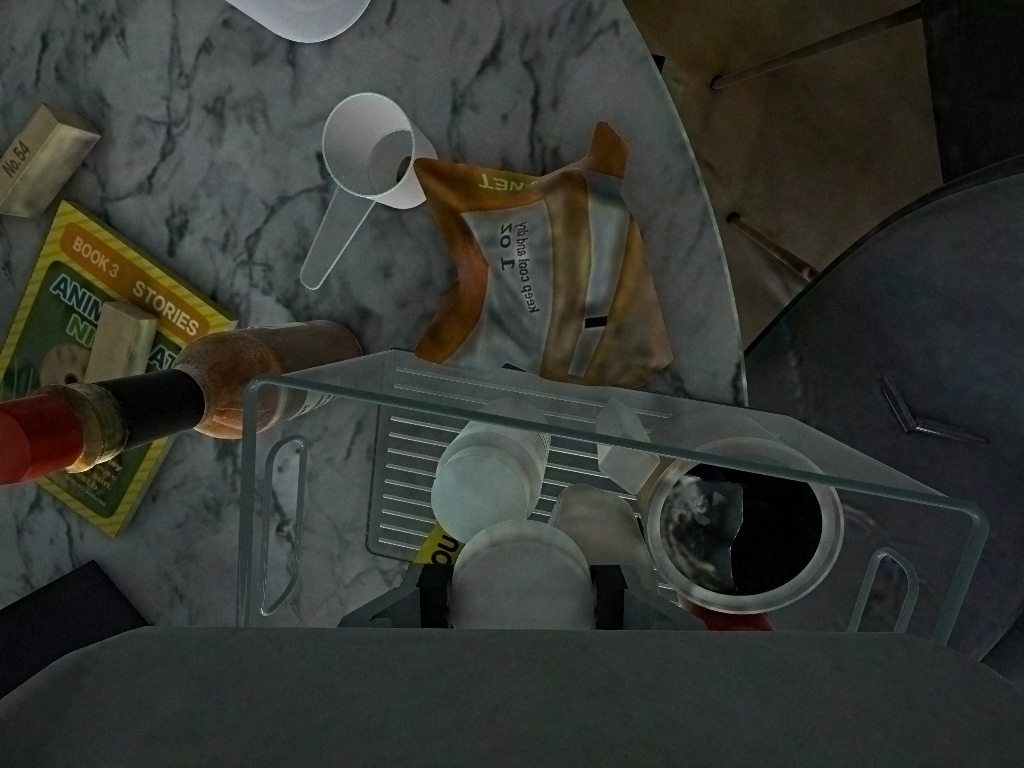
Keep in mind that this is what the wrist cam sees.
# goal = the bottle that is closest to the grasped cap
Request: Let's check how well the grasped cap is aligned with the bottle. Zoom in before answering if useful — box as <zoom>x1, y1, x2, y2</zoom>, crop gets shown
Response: <zoom>400, 380, 720, 700</zoom>
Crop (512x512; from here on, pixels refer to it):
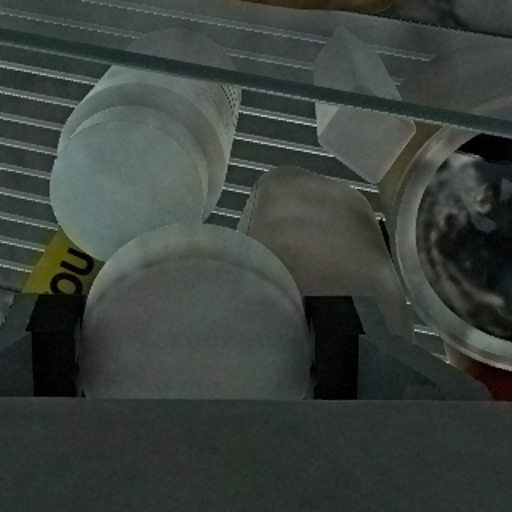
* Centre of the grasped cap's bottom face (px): [194, 323]
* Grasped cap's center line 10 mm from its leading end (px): [194, 353]
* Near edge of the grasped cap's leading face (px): [228, 227]
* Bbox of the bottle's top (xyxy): [48, 120, 203, 267]
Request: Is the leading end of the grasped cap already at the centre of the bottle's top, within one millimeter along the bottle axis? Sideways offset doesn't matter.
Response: No
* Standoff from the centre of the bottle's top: 35.7 mm
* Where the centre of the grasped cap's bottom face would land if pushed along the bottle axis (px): [211, 242]
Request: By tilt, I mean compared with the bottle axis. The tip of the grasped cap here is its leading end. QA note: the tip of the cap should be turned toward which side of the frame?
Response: Right
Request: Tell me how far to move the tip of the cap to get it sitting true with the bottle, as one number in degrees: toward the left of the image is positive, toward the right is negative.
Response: -7°
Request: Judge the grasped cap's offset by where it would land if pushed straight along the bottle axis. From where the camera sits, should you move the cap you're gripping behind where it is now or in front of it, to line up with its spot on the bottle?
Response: In front
